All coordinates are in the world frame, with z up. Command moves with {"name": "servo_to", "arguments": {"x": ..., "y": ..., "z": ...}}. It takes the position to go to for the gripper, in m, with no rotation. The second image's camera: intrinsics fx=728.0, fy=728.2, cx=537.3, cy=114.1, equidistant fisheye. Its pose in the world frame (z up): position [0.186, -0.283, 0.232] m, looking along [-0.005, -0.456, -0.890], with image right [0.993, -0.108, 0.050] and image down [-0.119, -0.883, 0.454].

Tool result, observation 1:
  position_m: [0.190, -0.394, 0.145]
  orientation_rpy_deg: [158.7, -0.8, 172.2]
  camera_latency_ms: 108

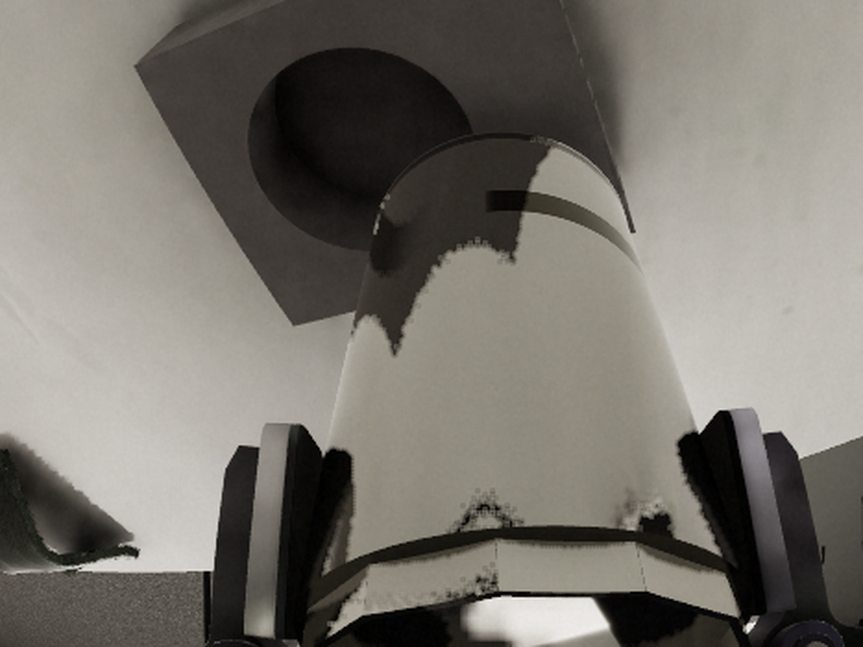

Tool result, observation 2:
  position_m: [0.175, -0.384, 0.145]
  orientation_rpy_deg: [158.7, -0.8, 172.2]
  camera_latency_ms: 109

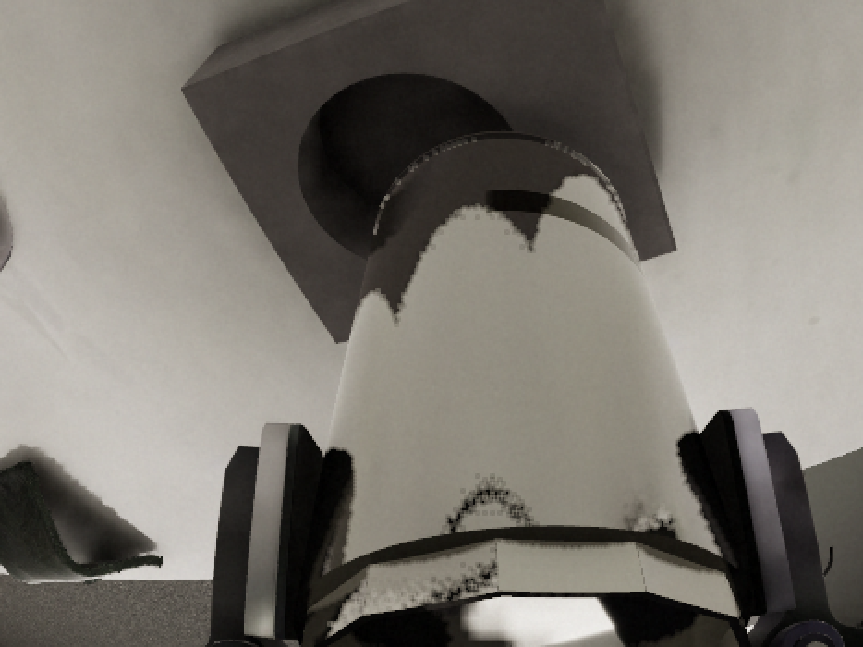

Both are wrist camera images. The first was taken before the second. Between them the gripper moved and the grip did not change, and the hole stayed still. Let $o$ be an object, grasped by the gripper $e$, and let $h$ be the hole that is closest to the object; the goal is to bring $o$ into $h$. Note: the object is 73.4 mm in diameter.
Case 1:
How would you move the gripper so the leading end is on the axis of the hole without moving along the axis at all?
{"name": "servo_to", "arguments": {"x": 0.147, "y": -0.375, "z": 0.145}}

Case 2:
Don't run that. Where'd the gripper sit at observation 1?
[0.190, -0.394, 0.145]

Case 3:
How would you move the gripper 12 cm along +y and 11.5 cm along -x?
{"name": "servo_to", "arguments": {"x": 0.060, "y": -0.264, "z": 0.145}}
